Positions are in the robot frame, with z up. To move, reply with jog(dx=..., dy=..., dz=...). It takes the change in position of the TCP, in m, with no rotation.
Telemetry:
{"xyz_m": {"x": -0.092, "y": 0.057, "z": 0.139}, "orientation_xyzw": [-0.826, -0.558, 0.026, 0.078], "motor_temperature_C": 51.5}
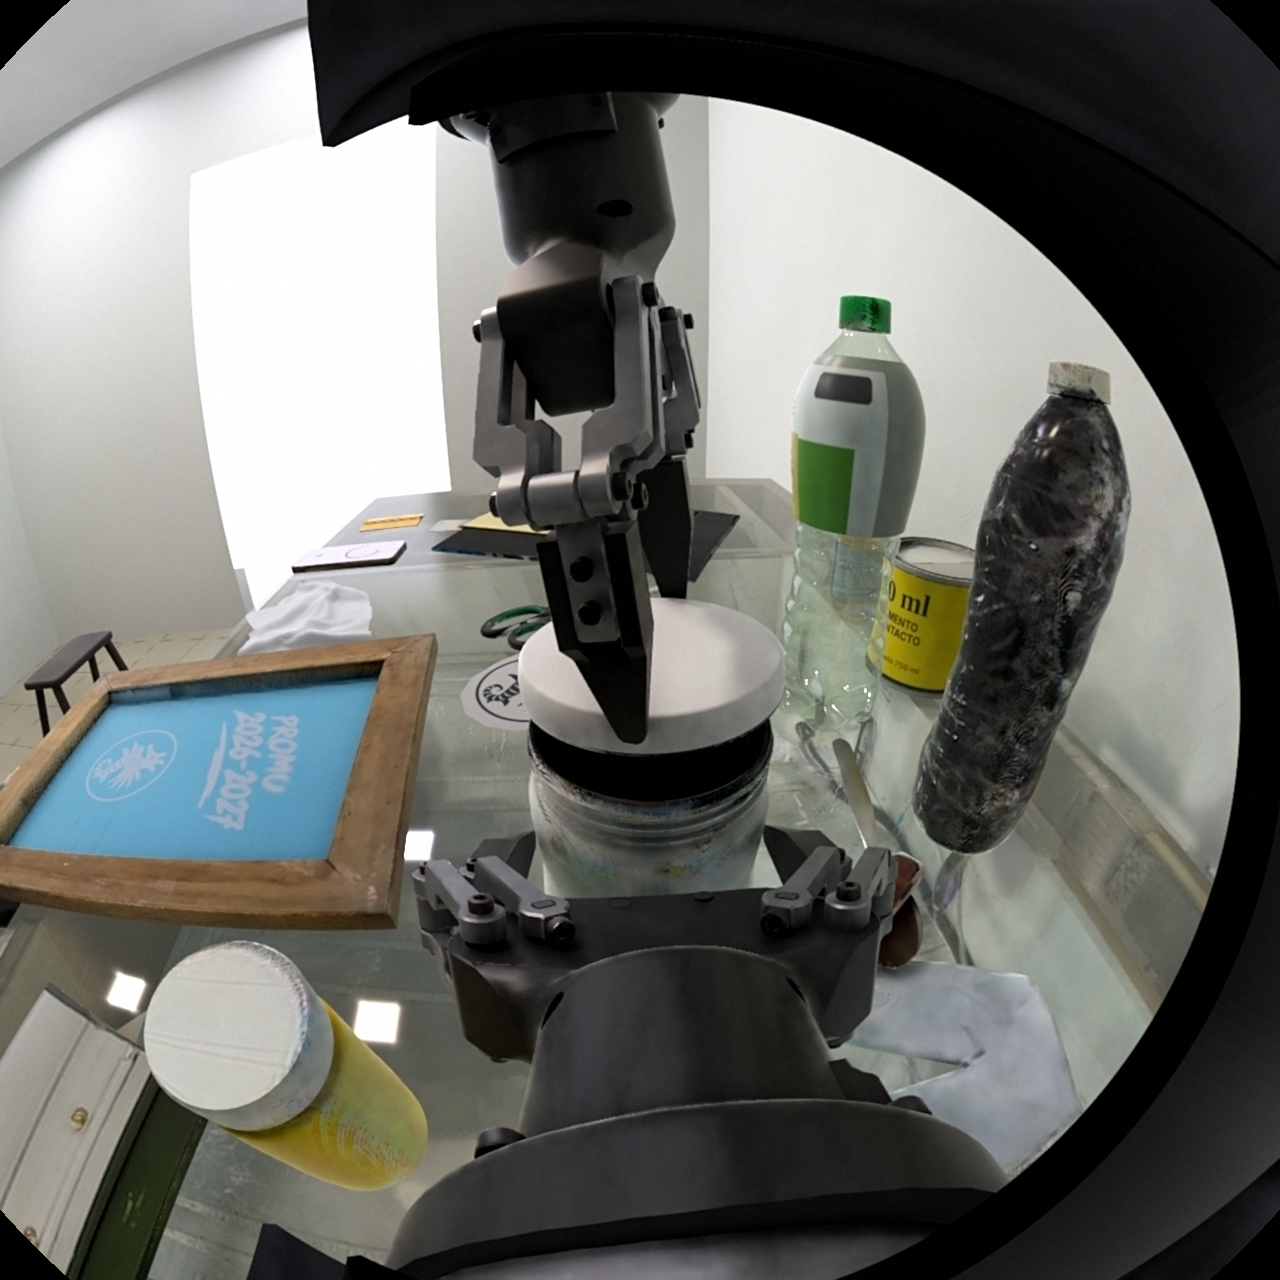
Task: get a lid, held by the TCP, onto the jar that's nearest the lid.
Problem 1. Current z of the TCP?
0.139 m
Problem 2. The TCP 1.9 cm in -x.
jog(dx=-0.019, dy=0.000, dz=0.000)
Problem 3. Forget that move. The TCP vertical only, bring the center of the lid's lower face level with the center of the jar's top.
jog(dx=0.000, dy=0.000, dz=-0.016)
